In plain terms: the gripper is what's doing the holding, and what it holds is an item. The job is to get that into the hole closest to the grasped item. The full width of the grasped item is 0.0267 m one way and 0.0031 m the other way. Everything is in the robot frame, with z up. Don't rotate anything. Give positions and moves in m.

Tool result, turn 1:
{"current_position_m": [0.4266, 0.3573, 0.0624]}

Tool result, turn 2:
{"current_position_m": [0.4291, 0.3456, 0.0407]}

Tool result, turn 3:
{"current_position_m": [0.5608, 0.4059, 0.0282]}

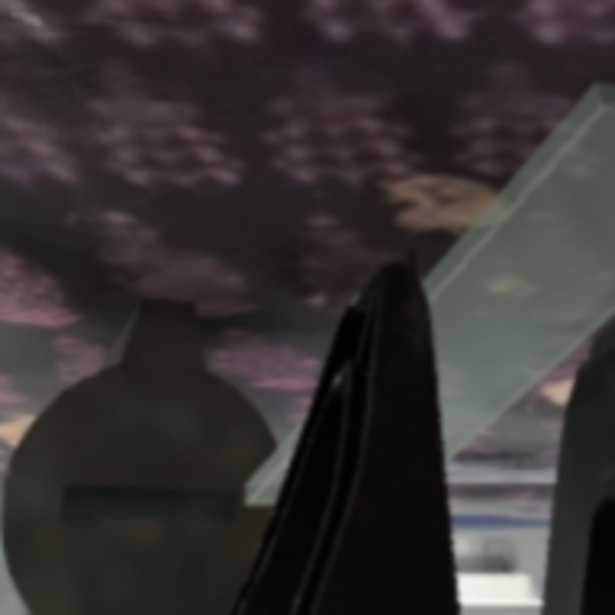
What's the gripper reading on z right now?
0.0282 m
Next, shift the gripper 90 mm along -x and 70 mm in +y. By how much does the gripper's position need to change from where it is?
[-0.0900, 0.0700, 0.0000]
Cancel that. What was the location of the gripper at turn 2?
[0.4291, 0.3456, 0.0407]
